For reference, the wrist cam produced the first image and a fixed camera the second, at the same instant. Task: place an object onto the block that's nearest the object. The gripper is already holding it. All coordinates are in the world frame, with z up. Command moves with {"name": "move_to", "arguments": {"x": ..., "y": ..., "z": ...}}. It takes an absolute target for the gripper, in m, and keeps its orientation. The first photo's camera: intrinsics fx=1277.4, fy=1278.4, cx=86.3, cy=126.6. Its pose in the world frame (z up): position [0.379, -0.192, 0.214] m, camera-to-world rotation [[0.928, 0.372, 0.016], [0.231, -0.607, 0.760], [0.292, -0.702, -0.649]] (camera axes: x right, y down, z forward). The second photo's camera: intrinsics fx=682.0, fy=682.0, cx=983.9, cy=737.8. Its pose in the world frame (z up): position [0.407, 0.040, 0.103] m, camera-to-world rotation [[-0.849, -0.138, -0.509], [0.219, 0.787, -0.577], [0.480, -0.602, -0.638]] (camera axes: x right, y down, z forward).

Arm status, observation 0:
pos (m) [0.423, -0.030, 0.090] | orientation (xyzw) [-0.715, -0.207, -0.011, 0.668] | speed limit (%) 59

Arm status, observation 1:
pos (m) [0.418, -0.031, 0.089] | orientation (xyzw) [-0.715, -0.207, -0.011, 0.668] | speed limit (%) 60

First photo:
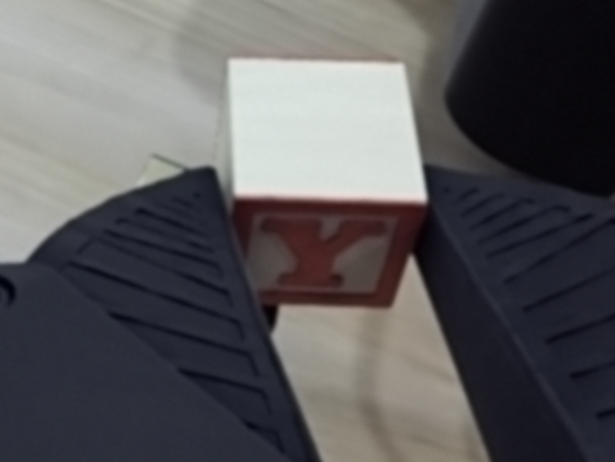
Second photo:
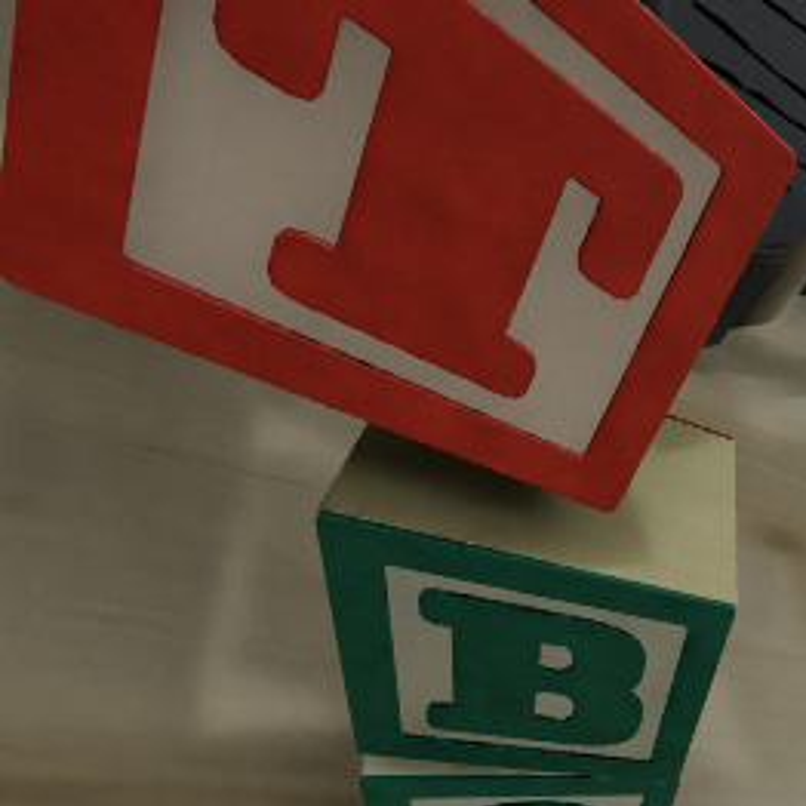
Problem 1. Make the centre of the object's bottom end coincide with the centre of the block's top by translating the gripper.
{"name": "move_to", "arguments": {"x": 0.404, "y": -0.032, "z": 0.082}}
